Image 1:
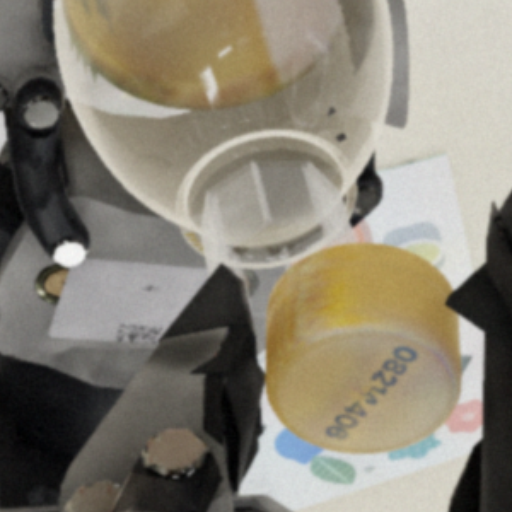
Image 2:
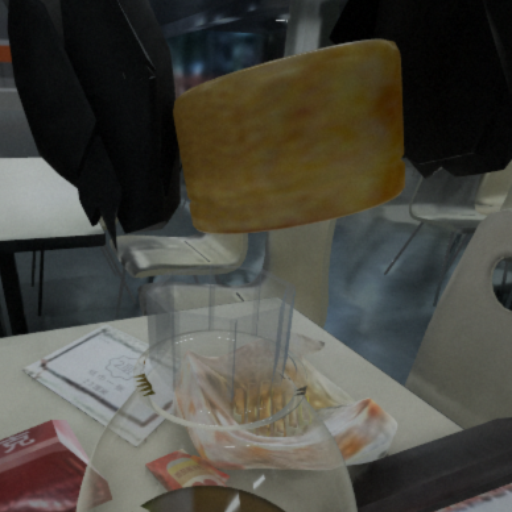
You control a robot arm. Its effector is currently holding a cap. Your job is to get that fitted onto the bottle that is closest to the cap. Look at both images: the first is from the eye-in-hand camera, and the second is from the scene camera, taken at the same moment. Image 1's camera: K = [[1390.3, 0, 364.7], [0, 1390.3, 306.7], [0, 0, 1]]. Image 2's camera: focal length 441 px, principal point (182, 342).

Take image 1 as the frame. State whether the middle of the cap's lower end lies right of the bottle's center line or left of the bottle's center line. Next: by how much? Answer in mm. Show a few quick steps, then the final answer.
Leading end at (362, 312), bottle at (284, 270)
Gap along the axis ≈ 12.6 mm
Pushed straight on, it lands at (344, 254)
Its miss has a component of 61.7 px right
Scale that way ≈ 6.31 px/mm
Offset = 61.7 / 6.31 = 9.8 mm
So: Right, 9.8 mm
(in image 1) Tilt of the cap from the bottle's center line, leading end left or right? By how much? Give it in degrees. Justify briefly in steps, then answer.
Leading end at (362, 312)
10 mm back along its center line: (363, 359)
If it were straight, that would be at (377, 361)
The difference has a component of 13.5 px left
At about 6.76 px/mm, that's 13.5 / 6.76 = 2.0 mm
Its back end leans asin(2.0 / 10) = 12° that way, so its leading end points right
So: Right, 12°
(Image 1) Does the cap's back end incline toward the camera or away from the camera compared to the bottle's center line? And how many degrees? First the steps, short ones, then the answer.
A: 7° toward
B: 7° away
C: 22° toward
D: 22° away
Leading end at (362, 312)
10 mm back along its center line: (363, 359)
If it were straight, that would be at (377, 361)
The difference has a component of 4.8 px toward the camera
At about 4.17 px/mm, that's 4.8 / 4.17 = 1.2 mm
Its back end leans asin(1.2 / 10) = 7° that way, so its leading end points away from the camera
So: A
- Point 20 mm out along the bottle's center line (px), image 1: (310, 366)
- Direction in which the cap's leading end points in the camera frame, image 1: [-0.01, -0.69, 0.72]
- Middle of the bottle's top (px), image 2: (221, 288)
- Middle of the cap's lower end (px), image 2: (292, 206)
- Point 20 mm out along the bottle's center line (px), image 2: (227, 152)
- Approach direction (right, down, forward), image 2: [0.00, 0.87, 0.50]
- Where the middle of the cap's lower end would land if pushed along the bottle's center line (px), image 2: (282, 287)
